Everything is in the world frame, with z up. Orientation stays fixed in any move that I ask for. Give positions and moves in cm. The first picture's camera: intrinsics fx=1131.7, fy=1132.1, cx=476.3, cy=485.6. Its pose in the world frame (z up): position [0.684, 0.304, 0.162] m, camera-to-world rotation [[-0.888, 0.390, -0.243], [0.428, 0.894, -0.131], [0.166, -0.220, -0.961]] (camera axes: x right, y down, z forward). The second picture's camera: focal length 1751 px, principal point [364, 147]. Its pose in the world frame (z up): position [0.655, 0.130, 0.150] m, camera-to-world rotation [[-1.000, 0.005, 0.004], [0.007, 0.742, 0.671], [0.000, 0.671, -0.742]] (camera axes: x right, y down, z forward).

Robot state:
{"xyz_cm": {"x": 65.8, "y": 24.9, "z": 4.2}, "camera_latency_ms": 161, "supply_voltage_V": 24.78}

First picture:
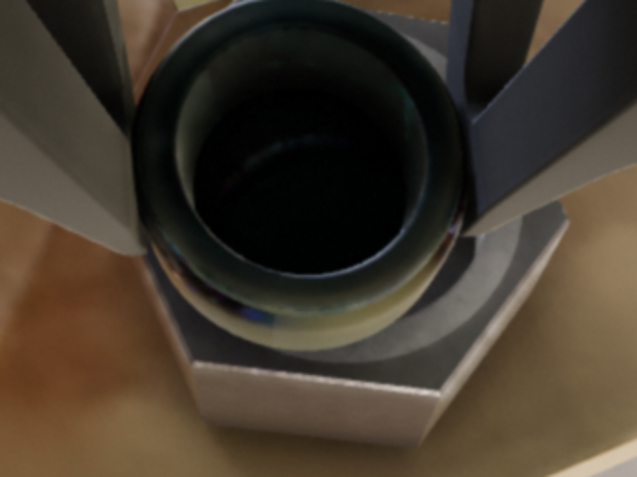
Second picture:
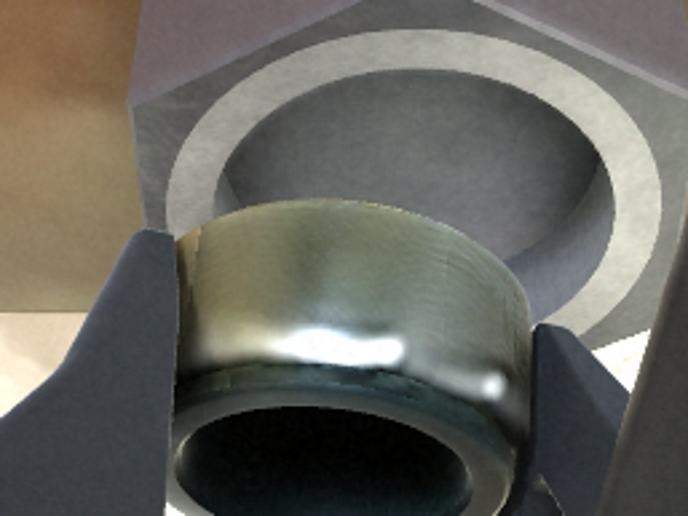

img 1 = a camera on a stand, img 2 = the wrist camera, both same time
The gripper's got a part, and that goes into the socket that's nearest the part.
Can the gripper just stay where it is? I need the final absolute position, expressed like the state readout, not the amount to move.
{"x": 65.8, "y": 24.9, "z": 4.2}
